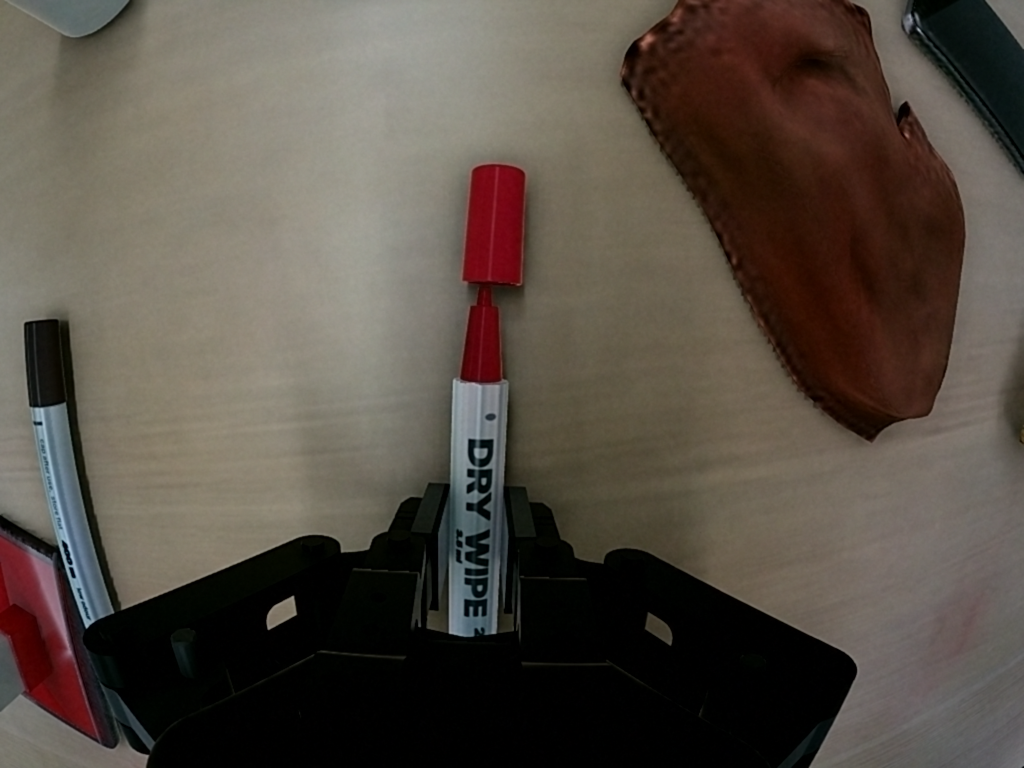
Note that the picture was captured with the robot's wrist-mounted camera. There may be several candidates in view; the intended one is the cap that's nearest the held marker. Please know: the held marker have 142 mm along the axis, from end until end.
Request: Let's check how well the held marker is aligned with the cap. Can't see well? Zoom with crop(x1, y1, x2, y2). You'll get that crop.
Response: crop(410, 250, 560, 400)
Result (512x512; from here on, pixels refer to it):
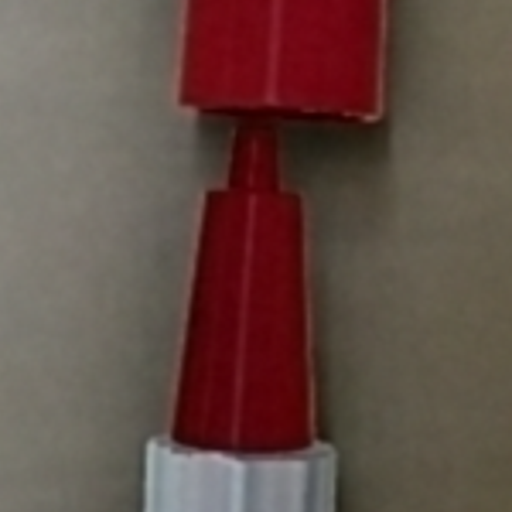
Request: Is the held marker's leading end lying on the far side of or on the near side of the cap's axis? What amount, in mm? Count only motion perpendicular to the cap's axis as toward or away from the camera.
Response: Can't tell exactly from this view: probably between 8.0 mm to the near side and 17.0 mm to the far side. I'd look again from closer, or from another side.
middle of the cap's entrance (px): [278, 113]
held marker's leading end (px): [256, 128]
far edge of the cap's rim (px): [277, 117]
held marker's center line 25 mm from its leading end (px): [242, 436]
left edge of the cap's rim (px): [190, 108]
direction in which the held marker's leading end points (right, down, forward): [0.05, -0.99, -0.14]
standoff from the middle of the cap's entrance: 1.4 mm
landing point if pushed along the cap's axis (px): [257, 111]
